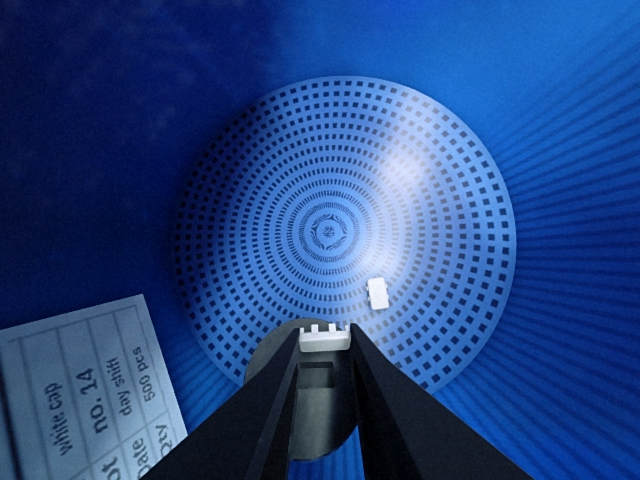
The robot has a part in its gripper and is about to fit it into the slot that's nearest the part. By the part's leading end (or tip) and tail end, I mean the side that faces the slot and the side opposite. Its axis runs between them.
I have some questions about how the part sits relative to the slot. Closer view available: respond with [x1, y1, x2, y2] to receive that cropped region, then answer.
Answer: [240, 290, 390, 440]
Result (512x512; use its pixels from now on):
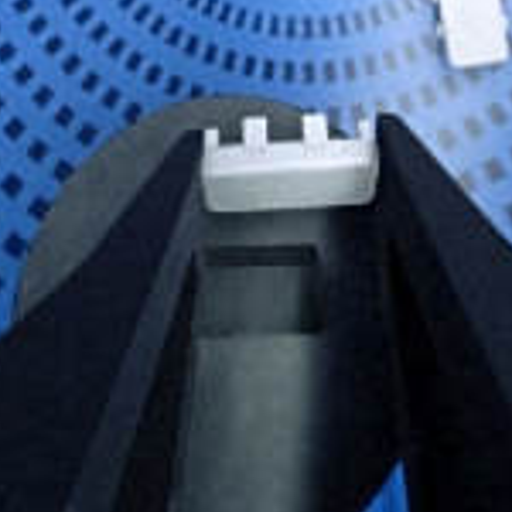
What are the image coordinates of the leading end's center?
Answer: (289, 188)
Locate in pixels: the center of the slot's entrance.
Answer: (222, 289)
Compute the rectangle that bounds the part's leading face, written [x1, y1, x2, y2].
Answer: [215, 164, 364, 214]
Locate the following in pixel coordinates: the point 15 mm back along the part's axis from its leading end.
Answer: (289, 141)
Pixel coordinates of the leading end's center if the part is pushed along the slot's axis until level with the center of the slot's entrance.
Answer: (289, 195)
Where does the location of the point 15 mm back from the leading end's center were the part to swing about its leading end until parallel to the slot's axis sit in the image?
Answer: (290, 143)
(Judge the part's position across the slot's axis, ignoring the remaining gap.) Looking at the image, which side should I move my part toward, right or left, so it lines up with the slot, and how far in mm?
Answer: Left, 10.3 mm
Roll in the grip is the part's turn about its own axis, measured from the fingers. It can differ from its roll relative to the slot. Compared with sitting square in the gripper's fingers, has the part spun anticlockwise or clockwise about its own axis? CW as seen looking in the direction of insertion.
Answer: anticlockwise
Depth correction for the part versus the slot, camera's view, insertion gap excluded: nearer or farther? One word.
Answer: nearer
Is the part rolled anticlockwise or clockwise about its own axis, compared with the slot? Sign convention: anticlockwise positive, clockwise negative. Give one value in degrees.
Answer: 1
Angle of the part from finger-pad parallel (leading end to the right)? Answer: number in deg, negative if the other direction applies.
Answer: 0
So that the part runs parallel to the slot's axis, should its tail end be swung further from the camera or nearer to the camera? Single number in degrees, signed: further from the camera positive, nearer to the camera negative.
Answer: -1
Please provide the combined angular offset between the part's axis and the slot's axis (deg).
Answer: 1°
